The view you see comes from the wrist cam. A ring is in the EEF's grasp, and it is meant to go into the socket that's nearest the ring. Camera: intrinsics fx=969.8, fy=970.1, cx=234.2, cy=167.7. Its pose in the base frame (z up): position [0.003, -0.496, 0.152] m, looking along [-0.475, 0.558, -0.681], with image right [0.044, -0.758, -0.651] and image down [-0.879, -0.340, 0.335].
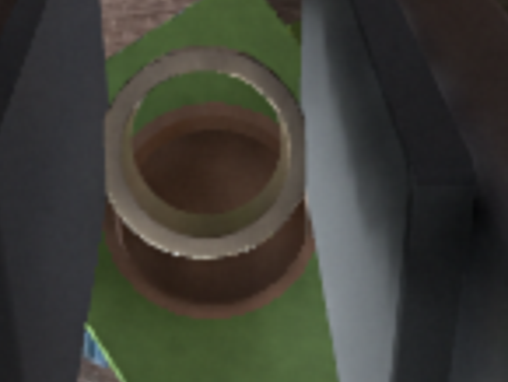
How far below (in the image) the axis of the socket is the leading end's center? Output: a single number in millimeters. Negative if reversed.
-2
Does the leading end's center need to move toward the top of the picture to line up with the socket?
No
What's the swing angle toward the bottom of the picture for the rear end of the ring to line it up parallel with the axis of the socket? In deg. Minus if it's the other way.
-24
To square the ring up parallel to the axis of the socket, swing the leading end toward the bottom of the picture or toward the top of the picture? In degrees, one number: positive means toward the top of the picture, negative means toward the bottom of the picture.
-24
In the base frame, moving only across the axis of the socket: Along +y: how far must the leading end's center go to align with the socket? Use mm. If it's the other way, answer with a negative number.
-1
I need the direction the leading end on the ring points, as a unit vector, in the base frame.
[-0.34, 0.61, -0.71]
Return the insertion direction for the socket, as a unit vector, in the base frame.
[-0.69, 0.44, -0.58]
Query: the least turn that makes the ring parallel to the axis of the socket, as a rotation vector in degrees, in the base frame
[-2, 18, 16]
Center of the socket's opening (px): (212, 207)
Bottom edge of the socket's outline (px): (211, 305)
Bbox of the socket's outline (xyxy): [114, 115, 309, 305]
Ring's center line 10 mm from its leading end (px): (205, 153)
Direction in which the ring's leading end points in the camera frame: [-0.02, -0.15, 0.99]
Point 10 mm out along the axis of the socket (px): (209, 189)
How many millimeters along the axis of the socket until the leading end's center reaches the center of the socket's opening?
Unclear from nearly end-on: probably 17 to 31 mm. A side view would settle it.
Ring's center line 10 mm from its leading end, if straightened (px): (202, 111)
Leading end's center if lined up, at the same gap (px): (204, 155)
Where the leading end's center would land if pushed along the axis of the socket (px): (213, 195)
